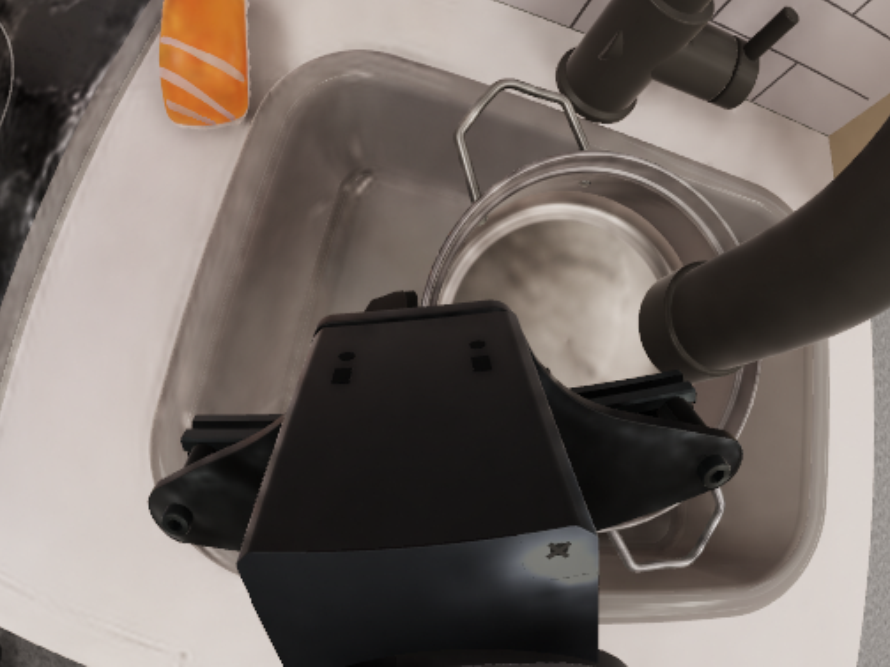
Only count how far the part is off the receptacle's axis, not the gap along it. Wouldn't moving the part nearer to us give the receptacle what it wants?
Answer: No
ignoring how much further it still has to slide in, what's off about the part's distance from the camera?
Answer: it's too close
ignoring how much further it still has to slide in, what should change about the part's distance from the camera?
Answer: make it farther
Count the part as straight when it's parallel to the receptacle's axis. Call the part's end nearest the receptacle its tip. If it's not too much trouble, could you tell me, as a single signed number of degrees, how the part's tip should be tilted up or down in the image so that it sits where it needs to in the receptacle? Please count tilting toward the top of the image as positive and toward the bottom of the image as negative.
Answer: -11°
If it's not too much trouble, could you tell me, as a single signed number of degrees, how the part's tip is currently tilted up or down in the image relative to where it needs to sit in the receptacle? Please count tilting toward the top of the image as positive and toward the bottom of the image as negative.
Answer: +11°
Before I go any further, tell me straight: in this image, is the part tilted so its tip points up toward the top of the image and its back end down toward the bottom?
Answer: Yes
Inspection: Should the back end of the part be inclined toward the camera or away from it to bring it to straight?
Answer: The back end should be inclined 4° away from the camera.
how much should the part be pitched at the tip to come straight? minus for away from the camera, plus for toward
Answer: +4°
